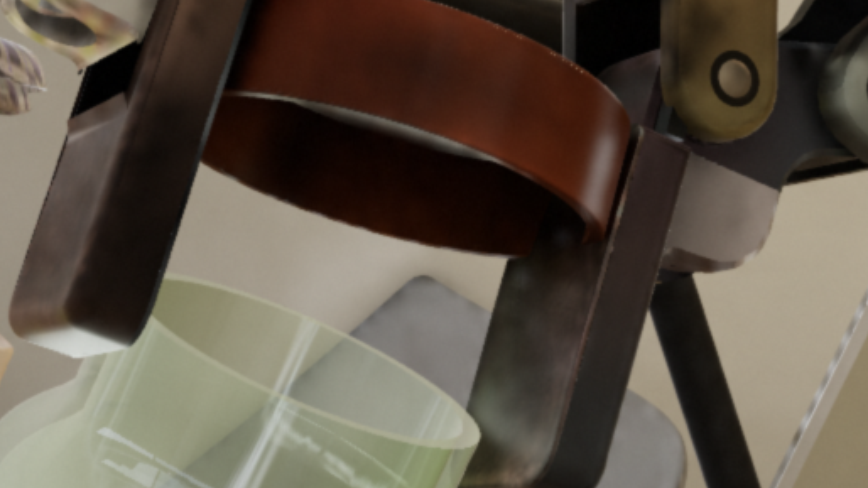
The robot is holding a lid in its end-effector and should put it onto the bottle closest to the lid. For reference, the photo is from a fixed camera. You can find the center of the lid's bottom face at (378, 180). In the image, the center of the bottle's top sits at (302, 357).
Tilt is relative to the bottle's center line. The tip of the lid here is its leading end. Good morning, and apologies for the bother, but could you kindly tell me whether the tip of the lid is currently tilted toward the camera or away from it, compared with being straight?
Toward
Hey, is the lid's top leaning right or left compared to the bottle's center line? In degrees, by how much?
Left, 7.8 degrees
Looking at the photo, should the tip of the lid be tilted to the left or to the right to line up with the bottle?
To the left.
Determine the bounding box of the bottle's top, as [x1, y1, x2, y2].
[120, 270, 480, 449]
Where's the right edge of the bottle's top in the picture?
(482, 437)
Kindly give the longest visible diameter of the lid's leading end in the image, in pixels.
469 px
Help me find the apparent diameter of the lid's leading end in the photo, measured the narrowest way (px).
114 px
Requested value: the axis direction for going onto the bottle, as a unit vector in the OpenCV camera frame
[-0.43, 0.89, 0.13]
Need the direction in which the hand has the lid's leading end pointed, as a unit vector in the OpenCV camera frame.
[-0.24, 0.94, -0.24]
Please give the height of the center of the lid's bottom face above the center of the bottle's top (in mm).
19 mm
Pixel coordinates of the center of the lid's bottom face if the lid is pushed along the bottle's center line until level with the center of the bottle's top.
(298, 355)
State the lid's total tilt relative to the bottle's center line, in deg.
24.2 degrees
